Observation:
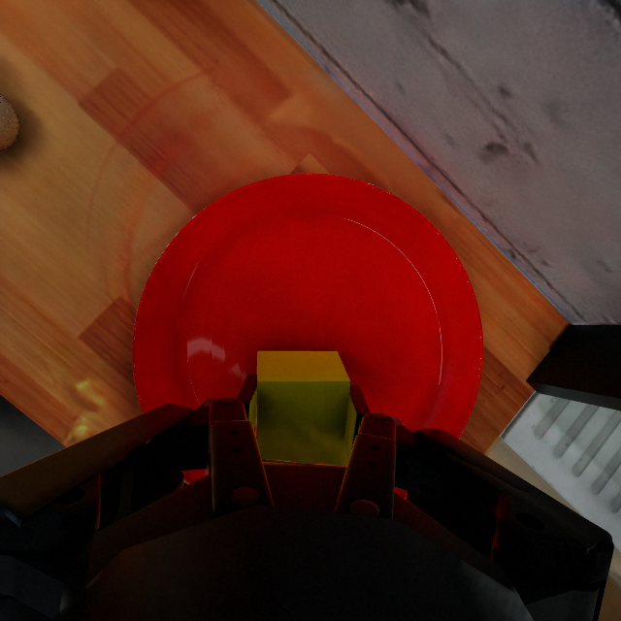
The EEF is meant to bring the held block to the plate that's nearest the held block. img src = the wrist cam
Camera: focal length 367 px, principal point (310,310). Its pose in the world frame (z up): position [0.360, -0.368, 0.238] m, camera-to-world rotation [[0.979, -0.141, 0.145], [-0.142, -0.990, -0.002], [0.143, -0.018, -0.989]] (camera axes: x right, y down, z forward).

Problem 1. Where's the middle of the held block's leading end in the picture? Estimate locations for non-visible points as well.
(297,390)

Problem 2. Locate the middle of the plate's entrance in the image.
(320,348)

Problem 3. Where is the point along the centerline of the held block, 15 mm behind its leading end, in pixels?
(300,398)

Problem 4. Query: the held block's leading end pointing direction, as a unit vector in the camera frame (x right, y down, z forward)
[-0.15, -0.03, 0.99]

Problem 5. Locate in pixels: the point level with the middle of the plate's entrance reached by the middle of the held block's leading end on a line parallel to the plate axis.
(296,389)

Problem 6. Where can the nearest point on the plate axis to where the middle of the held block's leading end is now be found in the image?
(321,349)

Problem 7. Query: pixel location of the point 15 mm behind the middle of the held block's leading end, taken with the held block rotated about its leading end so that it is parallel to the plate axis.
(300,396)

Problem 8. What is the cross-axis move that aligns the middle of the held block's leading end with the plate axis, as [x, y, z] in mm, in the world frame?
[15.0, 18.5, 0.0]

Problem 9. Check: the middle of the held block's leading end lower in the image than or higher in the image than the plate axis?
Lower

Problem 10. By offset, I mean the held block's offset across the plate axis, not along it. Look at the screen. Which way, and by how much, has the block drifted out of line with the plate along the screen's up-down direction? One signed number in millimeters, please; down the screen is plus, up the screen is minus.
+21 mm

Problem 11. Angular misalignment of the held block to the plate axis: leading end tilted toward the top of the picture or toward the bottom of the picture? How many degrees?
3° up

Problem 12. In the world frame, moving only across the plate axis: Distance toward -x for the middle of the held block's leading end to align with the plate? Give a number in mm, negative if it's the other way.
-15

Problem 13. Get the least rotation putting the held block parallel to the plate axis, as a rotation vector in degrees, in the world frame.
[-3, 0, 0]

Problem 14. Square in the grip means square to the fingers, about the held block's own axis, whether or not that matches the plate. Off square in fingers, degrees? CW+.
-4°

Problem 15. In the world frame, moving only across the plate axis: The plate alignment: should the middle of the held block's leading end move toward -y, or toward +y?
+y

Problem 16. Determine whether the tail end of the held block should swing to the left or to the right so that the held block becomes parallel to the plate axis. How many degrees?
1° left

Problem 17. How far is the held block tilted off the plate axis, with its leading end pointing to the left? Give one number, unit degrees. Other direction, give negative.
1

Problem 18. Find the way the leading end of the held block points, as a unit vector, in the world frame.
[0.00, 0.05, -1.00]
